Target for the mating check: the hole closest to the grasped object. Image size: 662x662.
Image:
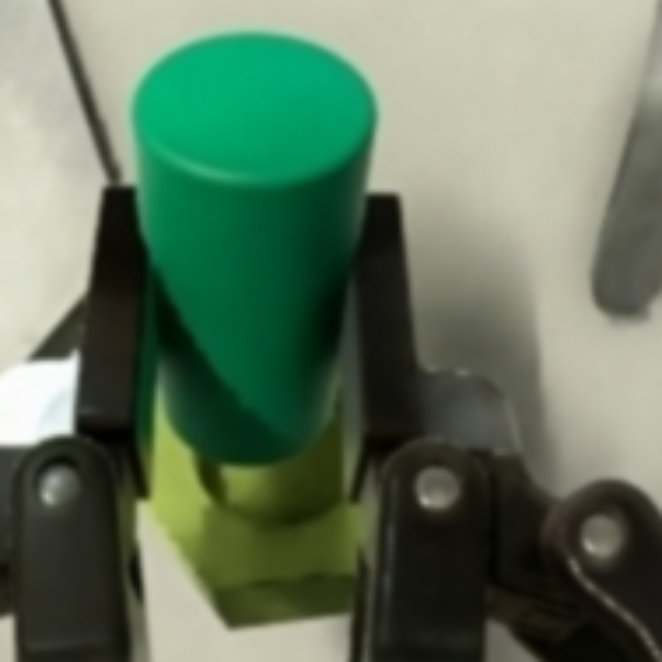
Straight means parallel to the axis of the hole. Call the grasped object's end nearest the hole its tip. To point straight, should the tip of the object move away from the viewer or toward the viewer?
away

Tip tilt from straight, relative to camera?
4° toward the camera.

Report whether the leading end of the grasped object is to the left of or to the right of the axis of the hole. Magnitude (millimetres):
4.1 mm left

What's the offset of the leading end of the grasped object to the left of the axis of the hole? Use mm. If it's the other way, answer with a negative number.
4.1

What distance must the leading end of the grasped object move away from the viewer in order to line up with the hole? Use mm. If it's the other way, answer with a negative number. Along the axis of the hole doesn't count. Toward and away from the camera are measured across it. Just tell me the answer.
1.1

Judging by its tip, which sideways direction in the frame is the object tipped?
Left

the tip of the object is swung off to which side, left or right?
left
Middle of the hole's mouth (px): (278, 443)
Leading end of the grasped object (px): (247, 395)
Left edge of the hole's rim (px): (191, 457)
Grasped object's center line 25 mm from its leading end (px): (249, 298)
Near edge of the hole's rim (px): (293, 525)
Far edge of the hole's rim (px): (265, 368)
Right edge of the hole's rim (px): (365, 429)
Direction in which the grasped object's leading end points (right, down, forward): [-0.09, 0.62, 0.78]
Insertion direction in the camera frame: [0.00, 0.56, 0.83]
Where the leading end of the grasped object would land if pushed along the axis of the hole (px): (258, 452)
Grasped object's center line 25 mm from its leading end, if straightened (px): (231, 309)
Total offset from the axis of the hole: 4.2 mm
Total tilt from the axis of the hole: 7 deg
